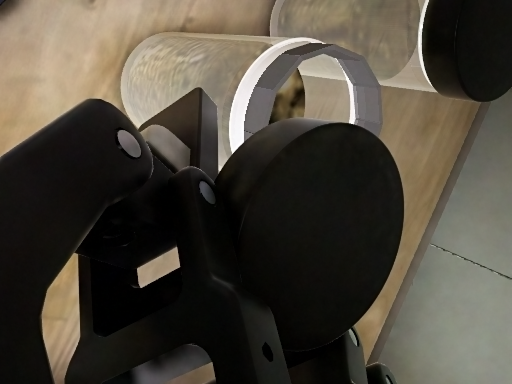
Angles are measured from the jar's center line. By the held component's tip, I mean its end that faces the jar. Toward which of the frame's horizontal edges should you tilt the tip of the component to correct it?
Toward the top edge

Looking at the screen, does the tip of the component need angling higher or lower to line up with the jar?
Higher

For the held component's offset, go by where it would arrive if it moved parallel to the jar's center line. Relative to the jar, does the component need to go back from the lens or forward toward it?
Back from the lens, 14.1 mm.

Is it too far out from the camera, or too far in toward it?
Too far in toward the camera, 14.1 mm.

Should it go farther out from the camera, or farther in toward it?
Farther out from the camera, 14.1 mm.

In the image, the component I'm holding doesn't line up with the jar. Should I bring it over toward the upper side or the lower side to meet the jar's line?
upper
